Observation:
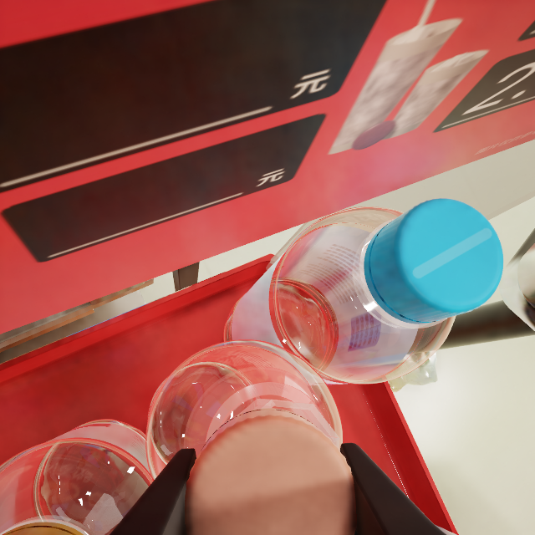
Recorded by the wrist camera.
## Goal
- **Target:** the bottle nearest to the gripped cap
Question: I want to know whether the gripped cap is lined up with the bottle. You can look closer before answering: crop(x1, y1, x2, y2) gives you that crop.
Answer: crop(110, 255, 390, 535)
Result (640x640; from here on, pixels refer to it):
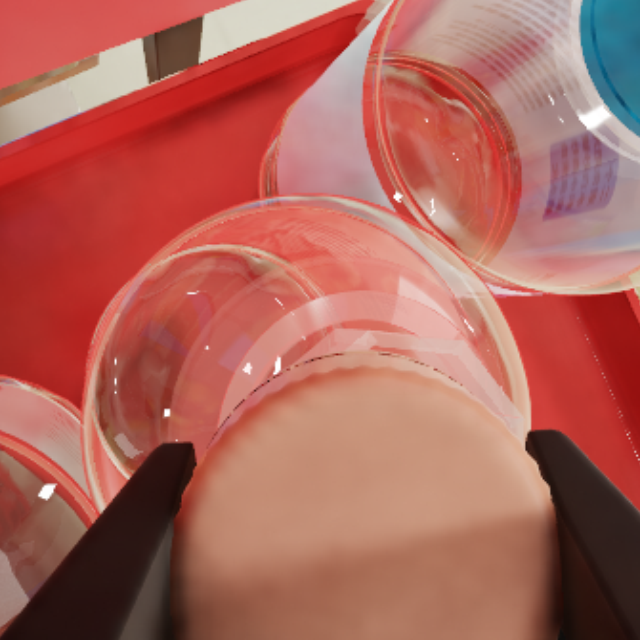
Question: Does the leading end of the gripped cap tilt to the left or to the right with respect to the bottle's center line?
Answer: Right
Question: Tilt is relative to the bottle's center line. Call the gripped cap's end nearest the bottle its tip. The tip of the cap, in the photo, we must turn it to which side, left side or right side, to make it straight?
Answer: left
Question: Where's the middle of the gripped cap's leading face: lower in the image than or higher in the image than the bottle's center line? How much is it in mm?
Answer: Lower, 4.7 mm
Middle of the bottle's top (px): (405, 459)
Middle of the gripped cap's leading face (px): (360, 526)
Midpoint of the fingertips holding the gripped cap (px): (361, 493)
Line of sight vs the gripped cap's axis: 10°
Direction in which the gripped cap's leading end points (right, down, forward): [-0.03, 0.20, 0.98]
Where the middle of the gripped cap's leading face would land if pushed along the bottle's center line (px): (346, 515)
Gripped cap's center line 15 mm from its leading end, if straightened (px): (400, 557)
